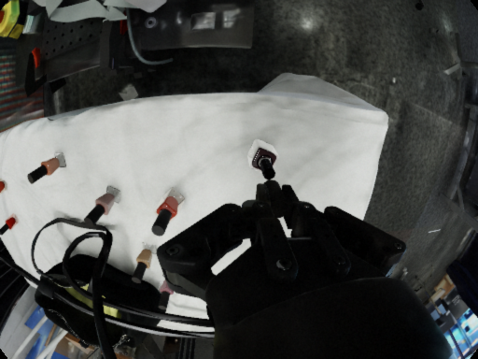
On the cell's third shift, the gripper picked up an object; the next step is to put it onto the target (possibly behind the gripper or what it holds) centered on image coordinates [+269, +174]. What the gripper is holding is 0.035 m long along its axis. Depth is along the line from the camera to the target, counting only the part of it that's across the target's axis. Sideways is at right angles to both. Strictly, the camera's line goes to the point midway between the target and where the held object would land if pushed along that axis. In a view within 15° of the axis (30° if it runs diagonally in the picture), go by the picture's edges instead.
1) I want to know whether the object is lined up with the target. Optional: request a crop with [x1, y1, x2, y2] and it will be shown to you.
[220, 140, 320, 240]
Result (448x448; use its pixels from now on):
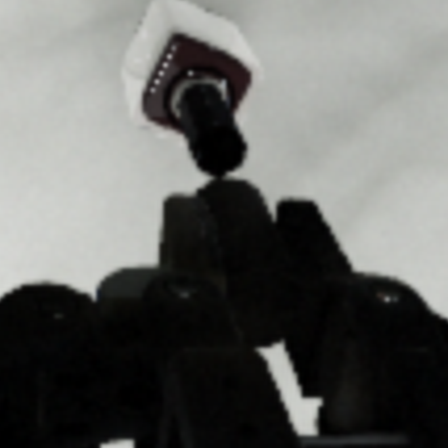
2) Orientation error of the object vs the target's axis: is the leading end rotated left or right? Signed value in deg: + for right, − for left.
0
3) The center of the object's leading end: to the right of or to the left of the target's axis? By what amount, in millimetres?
left, 3 mm
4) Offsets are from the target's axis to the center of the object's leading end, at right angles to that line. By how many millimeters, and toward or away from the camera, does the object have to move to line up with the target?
3 mm toward the camera.
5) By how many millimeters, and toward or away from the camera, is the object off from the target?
3 mm away from the camera.
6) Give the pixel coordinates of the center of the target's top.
(219, 151)
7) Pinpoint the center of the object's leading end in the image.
(225, 214)
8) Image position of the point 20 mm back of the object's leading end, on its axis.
(242, 266)
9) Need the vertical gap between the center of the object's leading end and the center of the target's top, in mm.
21 mm
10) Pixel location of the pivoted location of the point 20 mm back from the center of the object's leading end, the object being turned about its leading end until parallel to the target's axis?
(243, 266)
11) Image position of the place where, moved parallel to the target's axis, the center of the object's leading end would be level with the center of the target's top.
(210, 169)
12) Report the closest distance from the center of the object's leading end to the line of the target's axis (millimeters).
5 mm
